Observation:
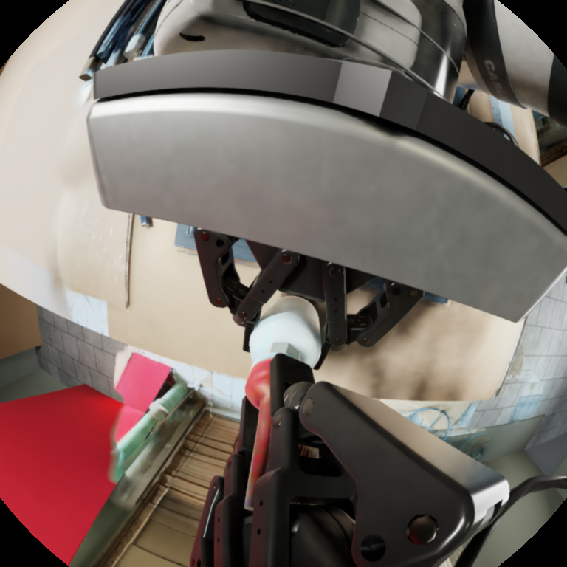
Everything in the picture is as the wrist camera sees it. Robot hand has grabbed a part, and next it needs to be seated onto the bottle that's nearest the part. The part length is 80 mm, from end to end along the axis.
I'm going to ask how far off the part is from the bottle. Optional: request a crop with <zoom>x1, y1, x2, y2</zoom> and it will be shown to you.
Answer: <zoom>160, 340, 380, 560</zoom>
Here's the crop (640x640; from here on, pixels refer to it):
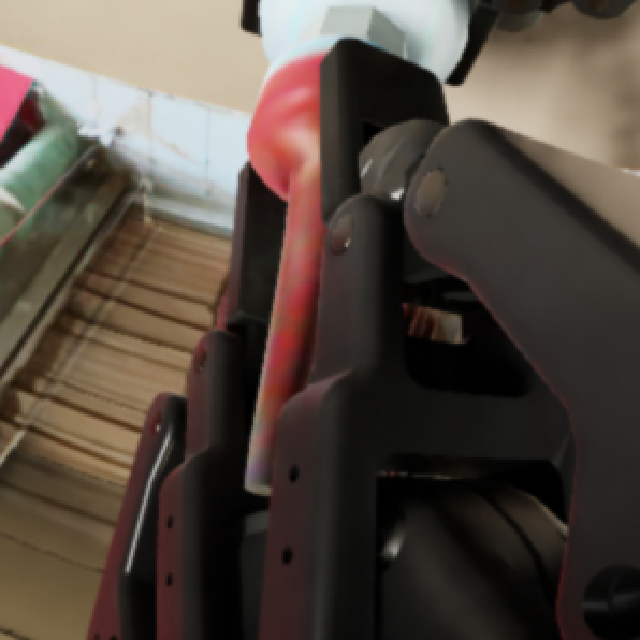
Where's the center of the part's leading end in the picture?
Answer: (339, 98)
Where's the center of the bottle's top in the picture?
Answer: (346, 86)
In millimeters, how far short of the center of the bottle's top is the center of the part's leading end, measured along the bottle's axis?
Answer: 9 mm
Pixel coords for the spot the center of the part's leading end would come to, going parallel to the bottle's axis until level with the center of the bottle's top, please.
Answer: (344, 77)
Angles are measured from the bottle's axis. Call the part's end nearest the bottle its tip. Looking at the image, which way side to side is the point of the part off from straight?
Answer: Left
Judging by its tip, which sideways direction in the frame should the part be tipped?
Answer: Right
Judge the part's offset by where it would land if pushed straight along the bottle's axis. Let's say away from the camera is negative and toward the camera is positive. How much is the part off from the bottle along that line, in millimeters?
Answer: +2 mm
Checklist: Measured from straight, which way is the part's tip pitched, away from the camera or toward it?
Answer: The tip is pitched 8° toward the camera.
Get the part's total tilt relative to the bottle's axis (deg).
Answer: 8°
